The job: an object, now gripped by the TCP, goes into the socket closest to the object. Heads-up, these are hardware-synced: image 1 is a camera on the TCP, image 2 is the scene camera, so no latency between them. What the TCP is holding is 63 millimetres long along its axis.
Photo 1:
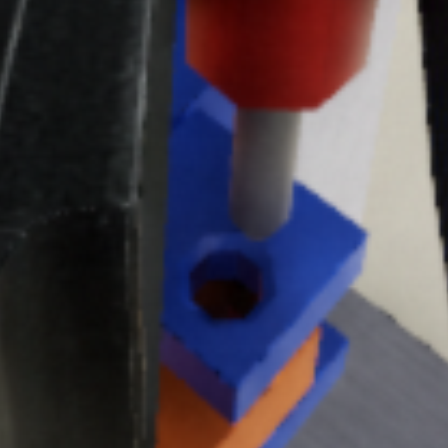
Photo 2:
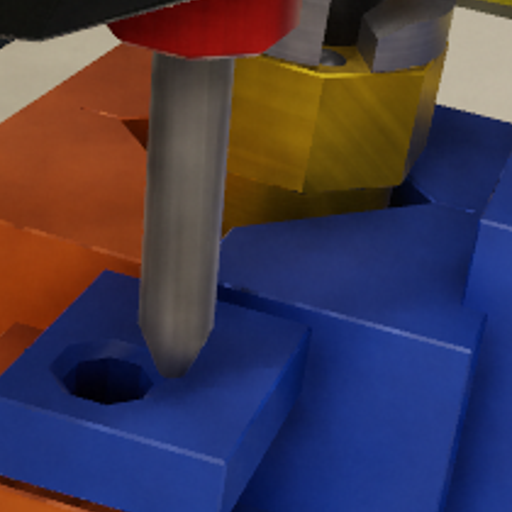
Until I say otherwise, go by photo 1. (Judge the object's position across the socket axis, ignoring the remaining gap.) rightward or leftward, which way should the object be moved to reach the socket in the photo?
leftward
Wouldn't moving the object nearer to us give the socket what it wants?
Yes
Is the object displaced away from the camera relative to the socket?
Yes
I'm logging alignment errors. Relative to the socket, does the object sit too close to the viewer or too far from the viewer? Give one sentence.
It sits too far from the viewer.
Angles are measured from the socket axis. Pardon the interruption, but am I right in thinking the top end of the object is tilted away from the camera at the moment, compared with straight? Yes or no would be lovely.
No
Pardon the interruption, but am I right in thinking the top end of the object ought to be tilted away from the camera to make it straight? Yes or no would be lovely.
Yes
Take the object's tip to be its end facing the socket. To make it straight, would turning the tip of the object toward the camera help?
Yes
